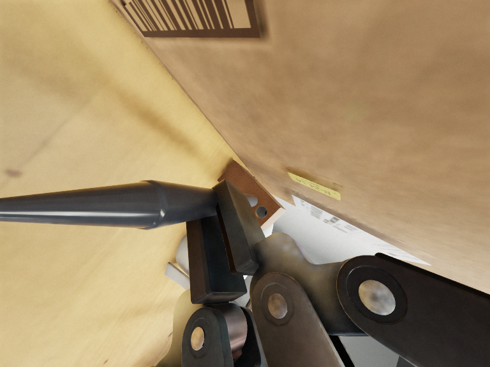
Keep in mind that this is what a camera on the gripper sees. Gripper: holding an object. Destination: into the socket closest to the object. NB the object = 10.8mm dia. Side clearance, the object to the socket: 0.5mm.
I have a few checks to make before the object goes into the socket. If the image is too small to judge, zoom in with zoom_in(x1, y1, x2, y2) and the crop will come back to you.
zoom_in(220, 130, 320, 230)
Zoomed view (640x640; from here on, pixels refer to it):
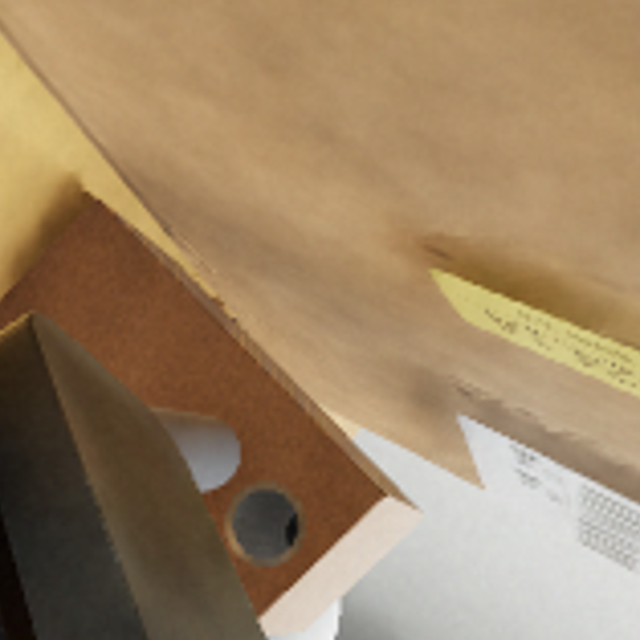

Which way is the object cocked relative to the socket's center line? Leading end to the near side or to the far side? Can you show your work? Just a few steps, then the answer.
If it were straight, the object would be seen about 21° from end-on
It's seen about 11° from end-on
Its rear end leans 21 - 11 = 10° to the near side, so its leading end points to the far side
Answer: far side
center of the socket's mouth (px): (265, 524)
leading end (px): (205, 452)
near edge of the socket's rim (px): (297, 534)
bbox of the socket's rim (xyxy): [232, 489, 298, 559]
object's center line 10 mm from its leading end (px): (191, 452)
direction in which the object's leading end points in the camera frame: [0.23, 0.10, 0.97]
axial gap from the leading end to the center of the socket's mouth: 32.6 mm
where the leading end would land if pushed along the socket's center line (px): (268, 476)
